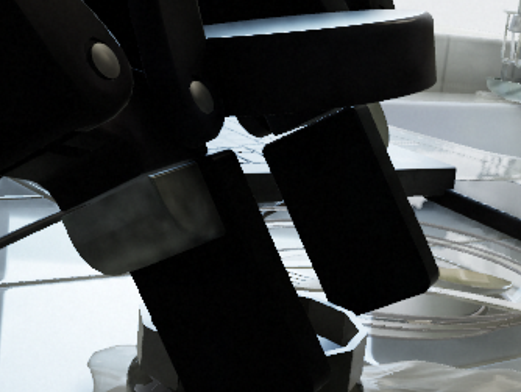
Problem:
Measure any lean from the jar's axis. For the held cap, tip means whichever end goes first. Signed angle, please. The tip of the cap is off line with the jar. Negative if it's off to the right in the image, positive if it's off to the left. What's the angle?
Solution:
-12°
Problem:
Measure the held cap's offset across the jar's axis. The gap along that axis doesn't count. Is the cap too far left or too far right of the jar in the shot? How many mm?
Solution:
Right, 3.0 mm
